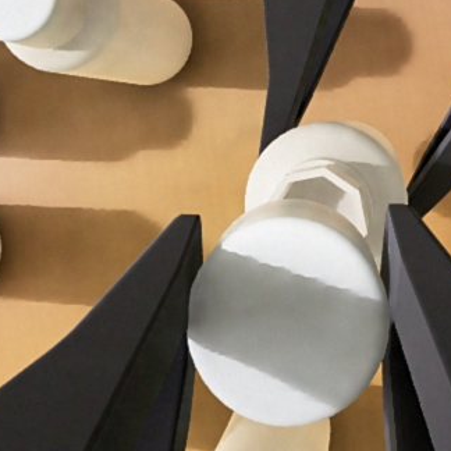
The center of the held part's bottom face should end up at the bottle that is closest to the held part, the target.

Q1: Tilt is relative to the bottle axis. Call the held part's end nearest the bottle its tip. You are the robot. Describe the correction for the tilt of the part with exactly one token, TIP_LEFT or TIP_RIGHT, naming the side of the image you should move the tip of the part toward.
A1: TIP_RIGHT
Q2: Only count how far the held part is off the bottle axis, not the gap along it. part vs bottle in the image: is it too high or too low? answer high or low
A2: low
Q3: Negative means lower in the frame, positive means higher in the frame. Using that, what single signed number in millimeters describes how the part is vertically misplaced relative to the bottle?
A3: -5.2 mm
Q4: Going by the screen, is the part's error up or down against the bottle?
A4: The error is down on the screen.
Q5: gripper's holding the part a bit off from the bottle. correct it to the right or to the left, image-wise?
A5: to the right
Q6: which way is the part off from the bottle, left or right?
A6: left
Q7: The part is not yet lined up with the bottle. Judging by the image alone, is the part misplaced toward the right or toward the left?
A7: Toward the left
